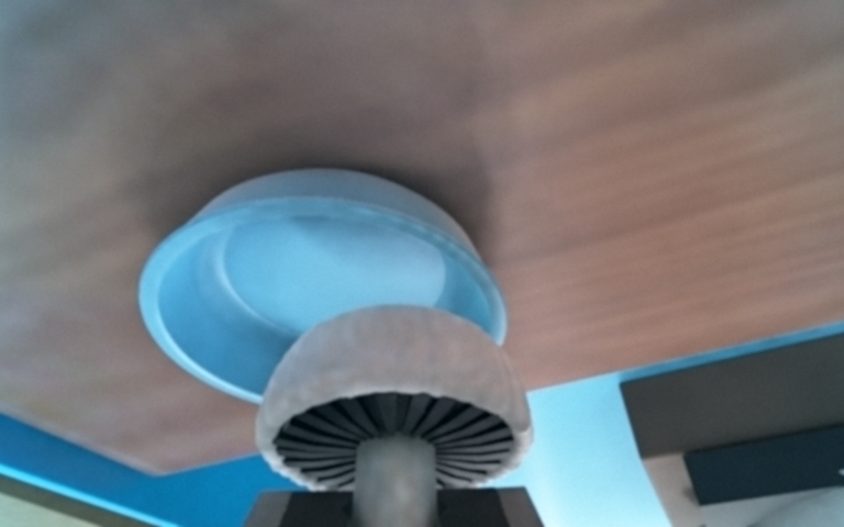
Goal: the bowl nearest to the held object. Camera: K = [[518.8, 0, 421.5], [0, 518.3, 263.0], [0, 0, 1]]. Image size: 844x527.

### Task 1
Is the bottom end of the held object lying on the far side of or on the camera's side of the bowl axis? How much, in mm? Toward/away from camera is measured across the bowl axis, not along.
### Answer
6.1 mm to the camera's side
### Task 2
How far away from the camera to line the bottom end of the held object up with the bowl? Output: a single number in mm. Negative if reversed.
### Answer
6.1
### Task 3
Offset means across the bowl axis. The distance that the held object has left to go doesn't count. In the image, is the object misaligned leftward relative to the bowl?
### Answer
No
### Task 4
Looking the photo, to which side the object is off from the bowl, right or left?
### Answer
Right
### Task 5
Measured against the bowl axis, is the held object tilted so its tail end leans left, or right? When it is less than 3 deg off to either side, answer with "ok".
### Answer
ok
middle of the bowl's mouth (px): [329, 336]
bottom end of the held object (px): [397, 357]
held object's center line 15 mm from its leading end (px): [396, 432]
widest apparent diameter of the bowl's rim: 336 px
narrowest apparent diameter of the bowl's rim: 190 px
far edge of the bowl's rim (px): [329, 410]
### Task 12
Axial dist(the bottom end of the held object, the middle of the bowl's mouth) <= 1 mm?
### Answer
no
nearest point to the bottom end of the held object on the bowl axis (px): [325, 369]
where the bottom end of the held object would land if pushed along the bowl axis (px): [398, 323]
